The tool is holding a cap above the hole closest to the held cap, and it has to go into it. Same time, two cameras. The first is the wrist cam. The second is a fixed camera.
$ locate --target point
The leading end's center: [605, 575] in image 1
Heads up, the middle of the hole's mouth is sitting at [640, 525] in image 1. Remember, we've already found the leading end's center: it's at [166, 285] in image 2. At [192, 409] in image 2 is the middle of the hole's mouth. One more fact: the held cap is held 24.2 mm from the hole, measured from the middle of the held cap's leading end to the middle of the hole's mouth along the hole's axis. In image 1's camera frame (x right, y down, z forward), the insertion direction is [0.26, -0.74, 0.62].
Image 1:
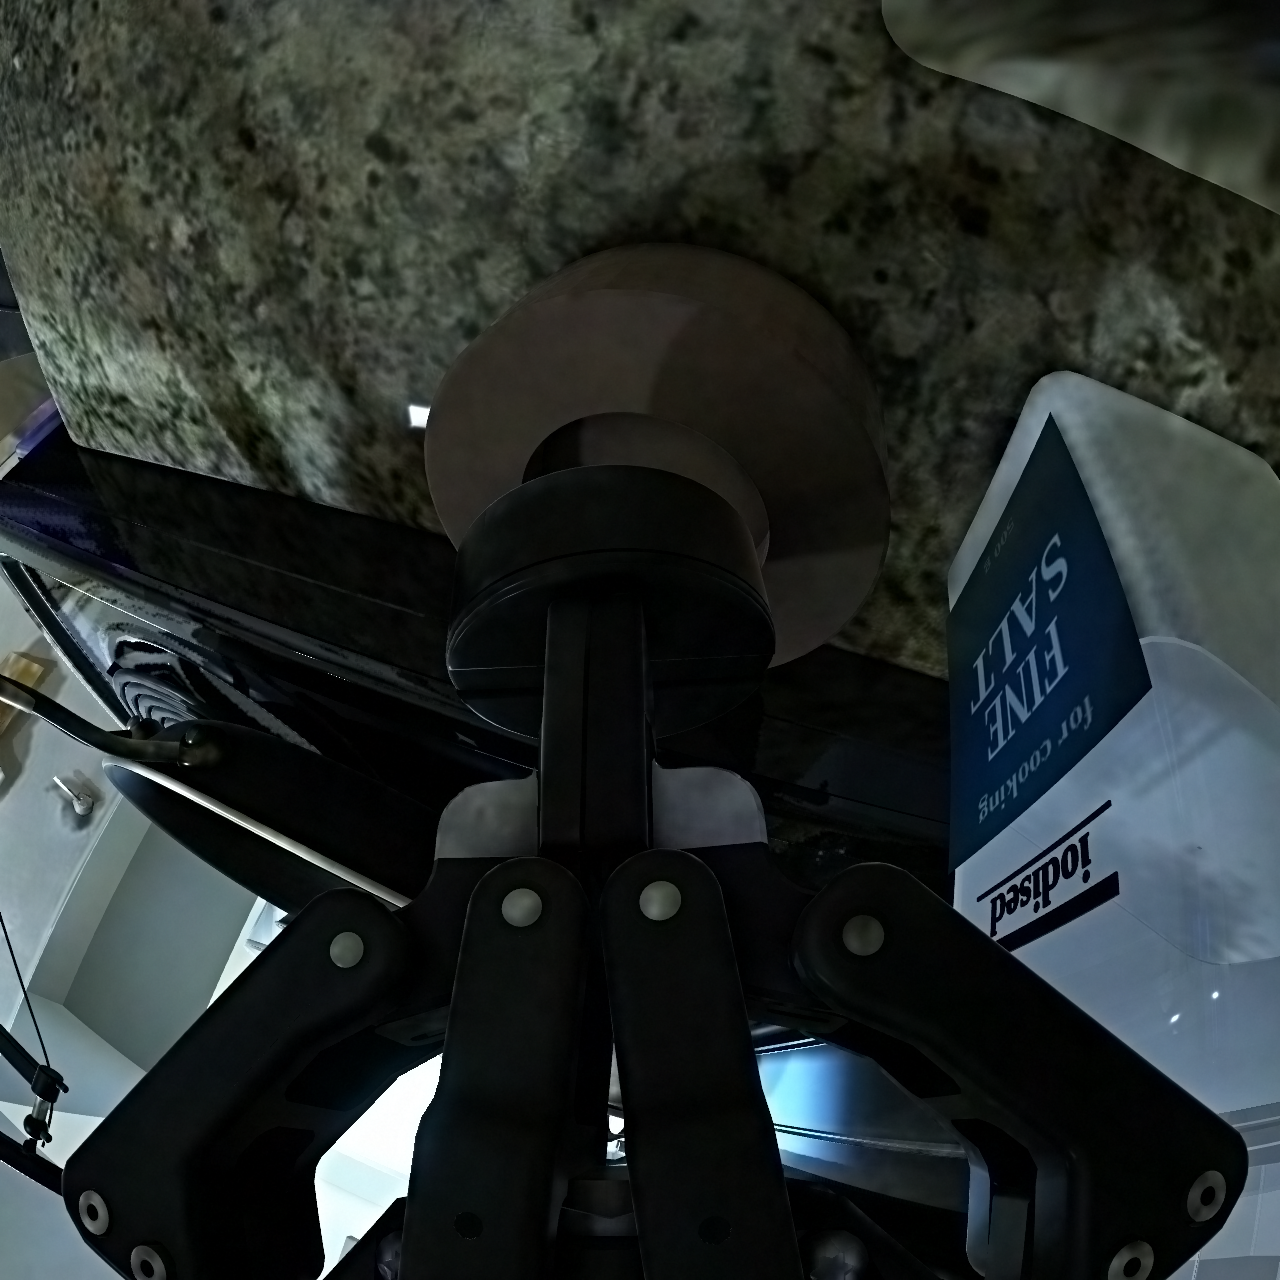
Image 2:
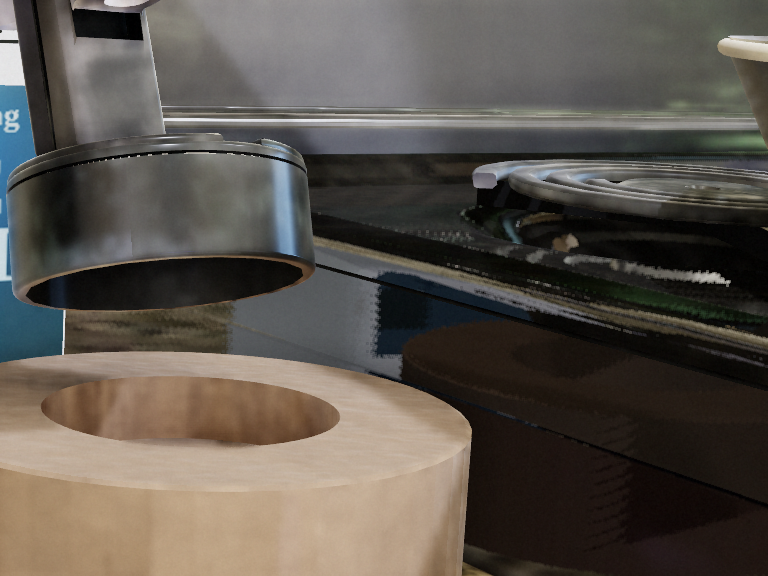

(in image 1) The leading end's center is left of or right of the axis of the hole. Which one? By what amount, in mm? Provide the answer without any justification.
2.4 mm left
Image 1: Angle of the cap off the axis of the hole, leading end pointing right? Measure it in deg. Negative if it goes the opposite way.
-21
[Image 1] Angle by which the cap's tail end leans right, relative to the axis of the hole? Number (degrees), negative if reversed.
21
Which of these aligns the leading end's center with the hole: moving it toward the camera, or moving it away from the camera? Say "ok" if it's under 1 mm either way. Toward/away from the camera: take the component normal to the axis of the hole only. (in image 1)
away
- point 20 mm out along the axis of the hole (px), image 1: [614, 588]
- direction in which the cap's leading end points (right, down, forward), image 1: [-0.09, -0.83, 0.55]
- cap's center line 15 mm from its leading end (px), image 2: [159, 206]
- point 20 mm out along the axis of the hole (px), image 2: [196, 304]
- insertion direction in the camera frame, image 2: [-0.06, 0.98, 0.17]
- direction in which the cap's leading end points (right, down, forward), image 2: [0.10, 0.98, -0.16]
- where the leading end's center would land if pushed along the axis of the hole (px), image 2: [160, 414]
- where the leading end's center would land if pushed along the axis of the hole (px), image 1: [640, 497]
